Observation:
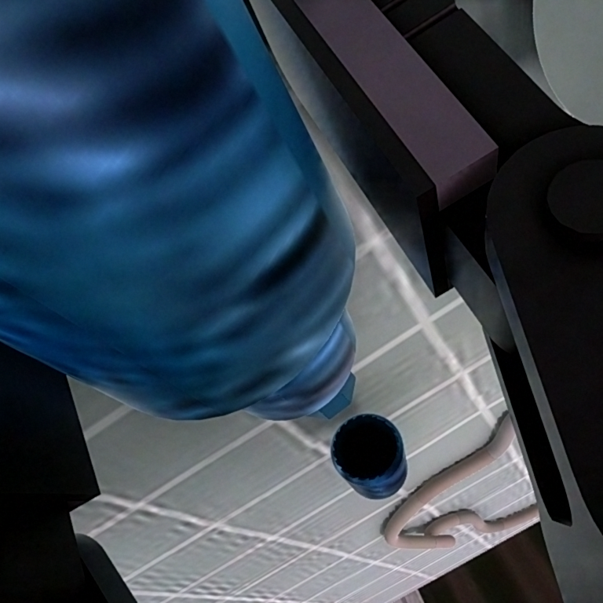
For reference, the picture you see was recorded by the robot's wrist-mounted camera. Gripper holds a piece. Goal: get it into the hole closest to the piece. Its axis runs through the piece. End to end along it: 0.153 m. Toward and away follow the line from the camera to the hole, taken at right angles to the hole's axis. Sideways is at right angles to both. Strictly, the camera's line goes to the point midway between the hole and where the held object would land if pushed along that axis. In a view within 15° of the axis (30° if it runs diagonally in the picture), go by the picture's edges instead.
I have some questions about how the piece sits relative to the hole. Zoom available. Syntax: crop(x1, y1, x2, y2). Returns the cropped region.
crop(180, 170, 530, 520)
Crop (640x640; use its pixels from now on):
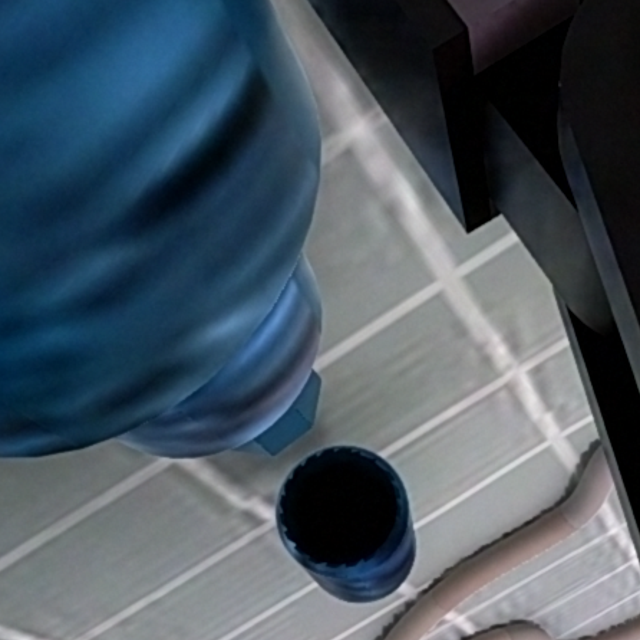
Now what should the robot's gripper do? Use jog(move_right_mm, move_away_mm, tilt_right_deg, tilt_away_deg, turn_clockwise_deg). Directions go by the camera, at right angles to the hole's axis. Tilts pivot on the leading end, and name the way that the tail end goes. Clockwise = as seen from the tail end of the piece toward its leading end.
jog(2.1, -4.2, 7, 4, 0)
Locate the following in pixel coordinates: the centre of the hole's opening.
(339, 506)
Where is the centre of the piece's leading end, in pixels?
(263, 396)
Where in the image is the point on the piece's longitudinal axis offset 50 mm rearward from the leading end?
(68, 198)
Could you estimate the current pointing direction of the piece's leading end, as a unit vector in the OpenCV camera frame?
[0.33, 0.44, 0.84]
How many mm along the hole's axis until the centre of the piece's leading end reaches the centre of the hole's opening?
31 mm
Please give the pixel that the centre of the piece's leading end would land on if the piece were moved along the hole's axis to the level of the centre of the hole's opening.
(313, 488)
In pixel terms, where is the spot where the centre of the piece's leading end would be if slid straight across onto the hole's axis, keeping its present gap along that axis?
(293, 416)
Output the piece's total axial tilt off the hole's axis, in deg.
7.8 degrees
